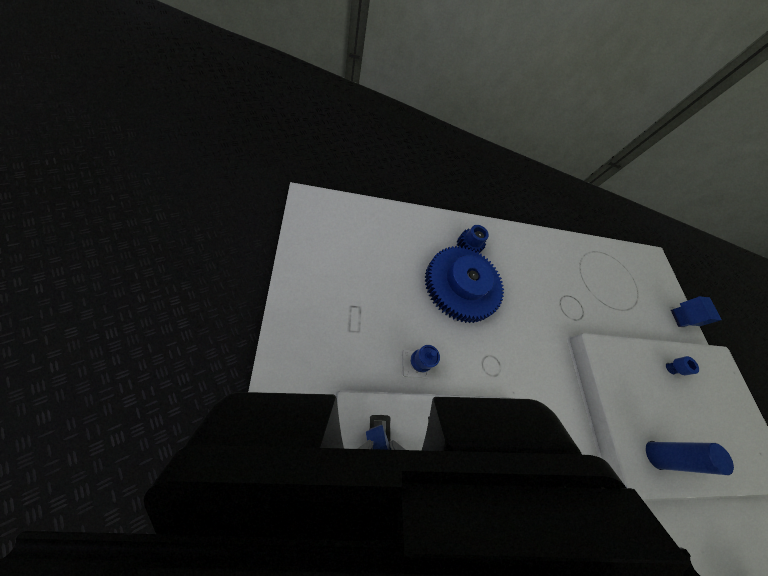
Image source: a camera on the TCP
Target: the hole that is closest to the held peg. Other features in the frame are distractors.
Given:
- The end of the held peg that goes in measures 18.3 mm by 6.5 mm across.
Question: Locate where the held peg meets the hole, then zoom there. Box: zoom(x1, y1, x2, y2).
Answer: zoom(330, 390, 430, 490)
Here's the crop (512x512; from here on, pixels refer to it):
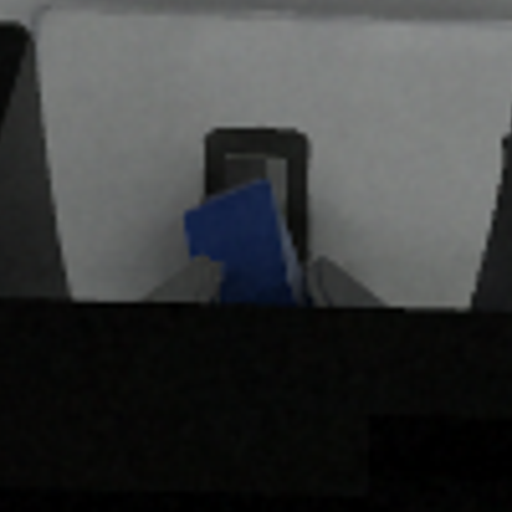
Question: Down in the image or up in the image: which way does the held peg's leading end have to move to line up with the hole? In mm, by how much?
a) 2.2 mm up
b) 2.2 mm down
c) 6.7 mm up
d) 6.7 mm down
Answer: a
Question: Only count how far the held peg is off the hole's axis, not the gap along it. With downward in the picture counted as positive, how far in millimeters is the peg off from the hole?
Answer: +2.2 mm
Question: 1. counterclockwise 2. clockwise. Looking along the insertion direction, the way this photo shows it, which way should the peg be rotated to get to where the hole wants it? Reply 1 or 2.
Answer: 2
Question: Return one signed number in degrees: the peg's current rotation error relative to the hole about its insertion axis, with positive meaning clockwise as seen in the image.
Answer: -23
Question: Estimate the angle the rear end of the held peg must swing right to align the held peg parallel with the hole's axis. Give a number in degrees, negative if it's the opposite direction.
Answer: +13
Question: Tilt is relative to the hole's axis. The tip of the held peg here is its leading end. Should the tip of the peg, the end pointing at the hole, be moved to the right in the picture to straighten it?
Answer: No
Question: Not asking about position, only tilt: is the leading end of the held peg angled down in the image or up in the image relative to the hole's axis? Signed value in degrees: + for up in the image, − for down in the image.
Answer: +14
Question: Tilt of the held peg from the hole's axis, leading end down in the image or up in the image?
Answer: Up
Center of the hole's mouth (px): (255, 249)
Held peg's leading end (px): (262, 272)
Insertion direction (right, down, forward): [-0.23, 0.43, 0.87]
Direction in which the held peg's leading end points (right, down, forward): [-0.01, 0.22, 0.98]
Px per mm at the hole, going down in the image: 10.2
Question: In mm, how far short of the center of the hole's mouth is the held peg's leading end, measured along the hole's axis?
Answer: Hard to tell from nearly end-on: probably 0 to 12 mm. A side view would help.
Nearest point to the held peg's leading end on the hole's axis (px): (262, 249)
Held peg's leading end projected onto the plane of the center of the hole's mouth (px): (255, 271)
